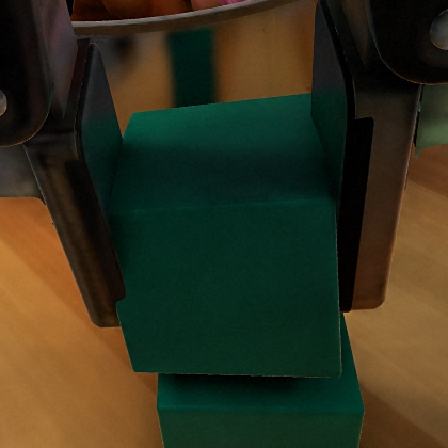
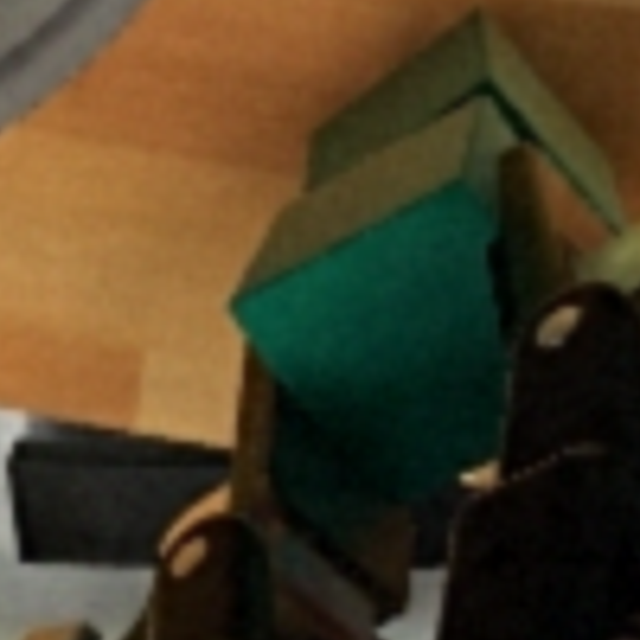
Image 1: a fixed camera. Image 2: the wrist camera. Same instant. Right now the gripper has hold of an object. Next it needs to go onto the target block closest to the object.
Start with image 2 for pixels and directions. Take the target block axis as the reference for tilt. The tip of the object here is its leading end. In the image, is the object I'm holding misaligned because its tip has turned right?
Yes
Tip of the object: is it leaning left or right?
Right.
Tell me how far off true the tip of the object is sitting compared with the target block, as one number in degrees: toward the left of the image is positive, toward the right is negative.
-7°
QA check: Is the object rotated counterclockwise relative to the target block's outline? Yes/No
No
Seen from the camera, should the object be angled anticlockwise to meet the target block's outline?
Yes
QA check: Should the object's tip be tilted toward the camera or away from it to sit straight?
The tip should be tilted 3° toward the camera.
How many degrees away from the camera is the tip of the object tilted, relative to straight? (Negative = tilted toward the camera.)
3°
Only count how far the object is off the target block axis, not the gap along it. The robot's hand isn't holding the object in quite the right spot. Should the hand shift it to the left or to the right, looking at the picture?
It should shift it to the right.
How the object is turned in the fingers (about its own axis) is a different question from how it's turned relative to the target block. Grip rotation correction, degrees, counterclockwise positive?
+6°
